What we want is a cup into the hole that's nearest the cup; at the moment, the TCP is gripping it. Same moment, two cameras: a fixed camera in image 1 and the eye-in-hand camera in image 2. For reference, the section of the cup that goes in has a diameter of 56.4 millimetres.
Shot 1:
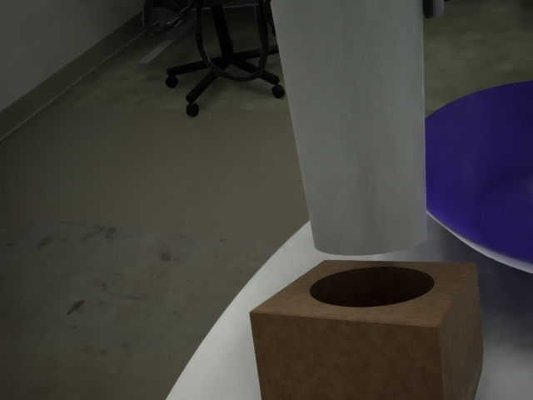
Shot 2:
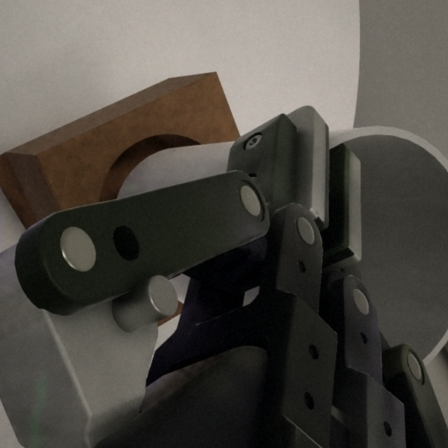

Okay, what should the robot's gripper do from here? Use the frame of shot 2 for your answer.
Move the cup 2.9 mm toward the top of the picture and 3.7 mm away from the viewer. Then push it straight in.

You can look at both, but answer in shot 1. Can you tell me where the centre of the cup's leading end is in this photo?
[369, 240]

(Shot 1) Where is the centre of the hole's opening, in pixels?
[370, 284]

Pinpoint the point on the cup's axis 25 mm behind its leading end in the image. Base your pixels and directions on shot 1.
[364, 188]

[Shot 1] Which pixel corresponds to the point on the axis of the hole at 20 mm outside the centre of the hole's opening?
[366, 243]

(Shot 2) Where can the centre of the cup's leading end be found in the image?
[180, 217]

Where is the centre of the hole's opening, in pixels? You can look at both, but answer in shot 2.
[168, 207]

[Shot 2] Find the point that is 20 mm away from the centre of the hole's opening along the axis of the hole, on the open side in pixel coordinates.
[190, 212]

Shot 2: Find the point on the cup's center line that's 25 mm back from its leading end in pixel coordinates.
[211, 225]

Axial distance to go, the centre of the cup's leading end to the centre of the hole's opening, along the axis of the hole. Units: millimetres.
20.2 mm

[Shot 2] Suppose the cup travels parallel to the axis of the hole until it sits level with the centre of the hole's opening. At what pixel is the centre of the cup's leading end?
[158, 212]

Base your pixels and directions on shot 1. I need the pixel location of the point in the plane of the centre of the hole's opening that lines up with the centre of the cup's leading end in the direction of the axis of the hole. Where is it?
[373, 281]
